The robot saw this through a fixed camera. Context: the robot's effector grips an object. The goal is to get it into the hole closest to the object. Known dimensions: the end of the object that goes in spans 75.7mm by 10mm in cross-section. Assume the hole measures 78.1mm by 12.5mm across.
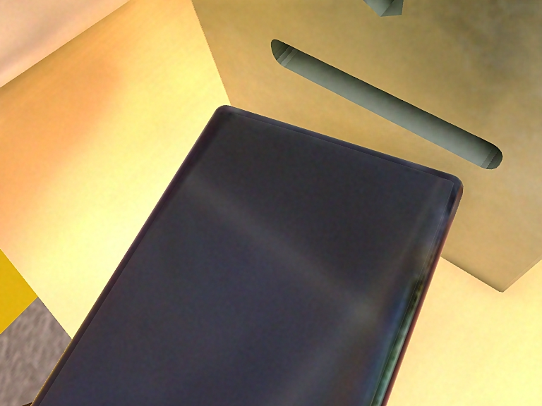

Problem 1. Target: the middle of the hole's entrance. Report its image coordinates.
(374, 100)
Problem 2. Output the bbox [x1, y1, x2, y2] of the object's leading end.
[221, 99, 465, 188]
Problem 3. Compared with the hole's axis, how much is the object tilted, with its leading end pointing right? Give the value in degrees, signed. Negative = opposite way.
-11
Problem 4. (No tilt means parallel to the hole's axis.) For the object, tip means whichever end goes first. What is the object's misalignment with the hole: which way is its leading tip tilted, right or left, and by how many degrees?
Left, 11 degrees
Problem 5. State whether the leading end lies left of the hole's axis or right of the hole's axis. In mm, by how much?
left, 1.9 mm
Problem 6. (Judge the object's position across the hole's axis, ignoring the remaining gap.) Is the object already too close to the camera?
No
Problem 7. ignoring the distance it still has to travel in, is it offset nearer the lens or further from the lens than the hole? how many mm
further from the lens, 1.3 mm
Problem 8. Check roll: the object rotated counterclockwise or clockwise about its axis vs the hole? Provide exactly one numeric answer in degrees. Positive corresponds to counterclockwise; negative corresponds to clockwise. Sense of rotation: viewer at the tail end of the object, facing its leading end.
1
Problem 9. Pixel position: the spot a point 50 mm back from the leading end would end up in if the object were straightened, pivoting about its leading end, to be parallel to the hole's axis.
(223, 278)
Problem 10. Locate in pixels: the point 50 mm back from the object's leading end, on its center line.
(255, 296)
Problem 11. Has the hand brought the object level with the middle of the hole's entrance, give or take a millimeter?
no
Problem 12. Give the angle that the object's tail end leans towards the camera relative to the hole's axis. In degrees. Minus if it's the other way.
6
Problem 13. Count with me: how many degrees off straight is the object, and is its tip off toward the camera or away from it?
6 degrees, away from the camera.
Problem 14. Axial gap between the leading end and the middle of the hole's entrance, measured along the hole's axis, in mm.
17.9 mm
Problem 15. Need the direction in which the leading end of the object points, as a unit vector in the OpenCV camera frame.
[0.44, -0.83, 0.34]
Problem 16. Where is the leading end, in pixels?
(333, 141)
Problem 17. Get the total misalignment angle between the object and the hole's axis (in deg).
12 degrees
